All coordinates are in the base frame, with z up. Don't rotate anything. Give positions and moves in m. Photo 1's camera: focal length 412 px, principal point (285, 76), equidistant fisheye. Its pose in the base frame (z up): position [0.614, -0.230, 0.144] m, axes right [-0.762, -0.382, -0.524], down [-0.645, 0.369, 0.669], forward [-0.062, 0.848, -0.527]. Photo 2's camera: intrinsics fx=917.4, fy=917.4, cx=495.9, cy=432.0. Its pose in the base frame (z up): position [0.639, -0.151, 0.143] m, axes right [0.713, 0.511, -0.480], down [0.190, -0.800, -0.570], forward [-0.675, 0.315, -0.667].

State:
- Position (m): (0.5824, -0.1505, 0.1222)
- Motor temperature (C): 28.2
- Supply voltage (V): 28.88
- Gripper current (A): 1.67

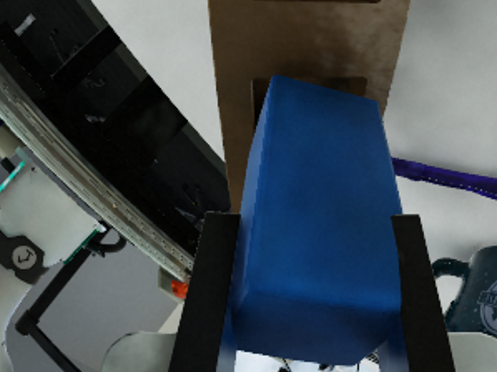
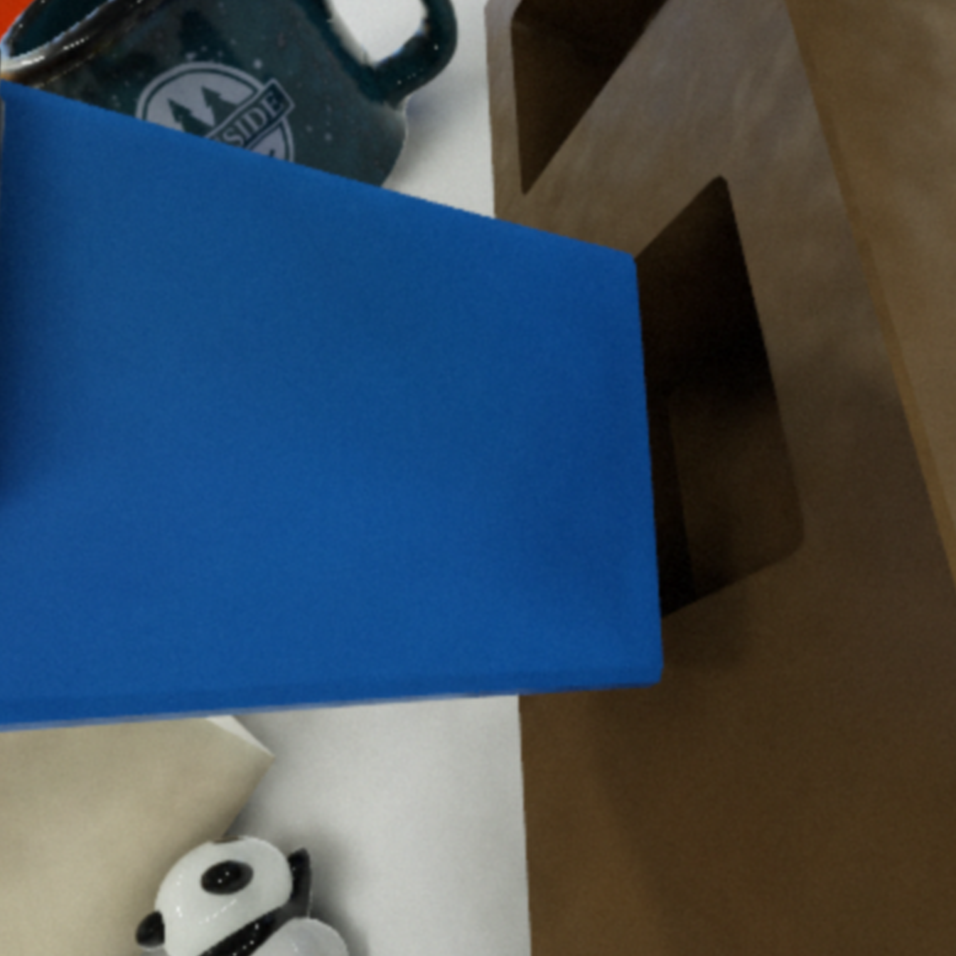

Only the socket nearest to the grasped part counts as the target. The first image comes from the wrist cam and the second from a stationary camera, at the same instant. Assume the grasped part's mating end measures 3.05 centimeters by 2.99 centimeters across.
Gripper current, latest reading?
1.67 A

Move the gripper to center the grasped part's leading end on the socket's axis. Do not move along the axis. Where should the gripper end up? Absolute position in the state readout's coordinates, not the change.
(0.5782, -0.1444, 0.1234)
